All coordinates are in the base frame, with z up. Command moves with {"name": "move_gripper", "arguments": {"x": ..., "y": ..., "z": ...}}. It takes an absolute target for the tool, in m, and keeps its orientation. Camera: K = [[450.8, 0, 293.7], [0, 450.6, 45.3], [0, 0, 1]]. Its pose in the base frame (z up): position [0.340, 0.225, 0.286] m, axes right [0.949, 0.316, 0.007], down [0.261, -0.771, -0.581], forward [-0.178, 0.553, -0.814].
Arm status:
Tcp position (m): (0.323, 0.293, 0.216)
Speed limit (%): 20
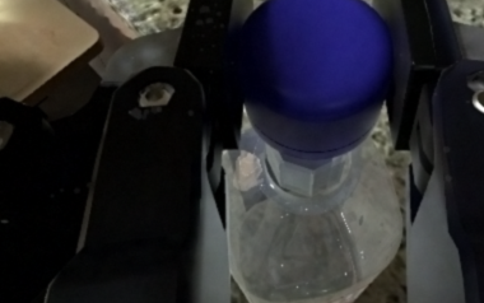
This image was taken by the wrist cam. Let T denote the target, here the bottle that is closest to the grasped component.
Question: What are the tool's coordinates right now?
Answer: (0.323, 0.293, 0.216)
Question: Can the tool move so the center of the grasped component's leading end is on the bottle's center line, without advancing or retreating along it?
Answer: {"name": "move_gripper", "arguments": {"x": 0.322, "y": 0.297, "z": 0.216}}
